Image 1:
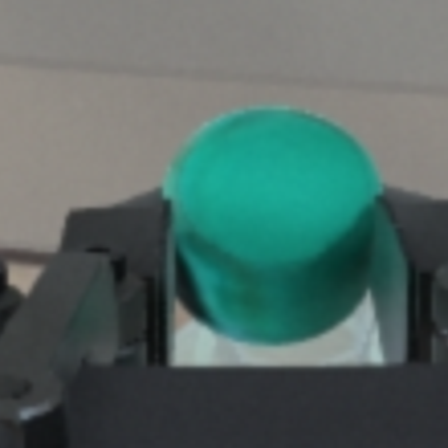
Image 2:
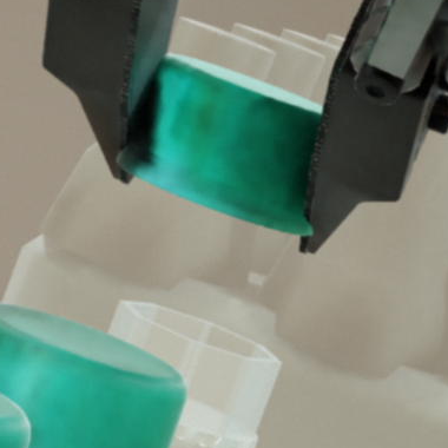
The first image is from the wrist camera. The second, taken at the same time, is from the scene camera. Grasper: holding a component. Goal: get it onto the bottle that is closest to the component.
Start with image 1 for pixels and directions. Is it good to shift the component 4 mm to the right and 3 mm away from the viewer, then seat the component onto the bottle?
Yes. It's already straight, so go ahead.
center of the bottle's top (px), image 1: (296, 308)
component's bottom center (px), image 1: (270, 257)
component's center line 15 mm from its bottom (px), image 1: (272, 197)
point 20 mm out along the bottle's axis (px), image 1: (302, 237)
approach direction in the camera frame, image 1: [0.03, 0.73, 0.68]
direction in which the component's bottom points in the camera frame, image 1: [0.04, 0.74, 0.67]
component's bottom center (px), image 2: (214, 199)
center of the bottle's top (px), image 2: (201, 331)
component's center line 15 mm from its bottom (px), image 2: (250, 103)
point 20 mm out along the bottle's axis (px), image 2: (249, 204)
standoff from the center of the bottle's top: 19 mm
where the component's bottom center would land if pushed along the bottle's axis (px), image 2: (168, 321)
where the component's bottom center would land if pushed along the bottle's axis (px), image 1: (266, 324)
